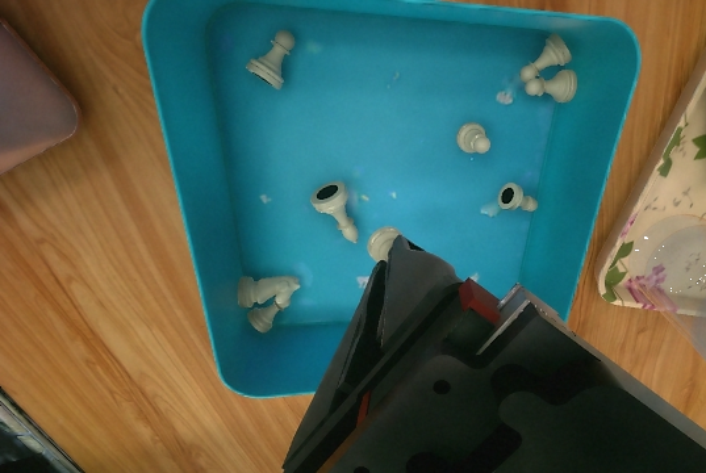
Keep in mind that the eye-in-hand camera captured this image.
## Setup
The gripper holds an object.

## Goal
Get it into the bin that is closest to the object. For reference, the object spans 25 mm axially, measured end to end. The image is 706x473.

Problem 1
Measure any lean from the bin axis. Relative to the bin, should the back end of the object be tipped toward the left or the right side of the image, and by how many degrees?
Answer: Toward the left side, 16 degrees

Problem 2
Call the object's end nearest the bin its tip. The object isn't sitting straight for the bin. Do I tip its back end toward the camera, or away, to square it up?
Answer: Toward

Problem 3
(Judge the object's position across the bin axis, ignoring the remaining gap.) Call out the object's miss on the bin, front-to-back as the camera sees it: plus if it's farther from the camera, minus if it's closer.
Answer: -3 mm

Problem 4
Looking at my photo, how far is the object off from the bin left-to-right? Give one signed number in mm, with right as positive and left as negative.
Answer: -11 mm

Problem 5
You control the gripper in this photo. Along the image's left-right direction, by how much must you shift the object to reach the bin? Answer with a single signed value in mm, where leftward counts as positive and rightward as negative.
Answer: -11 mm
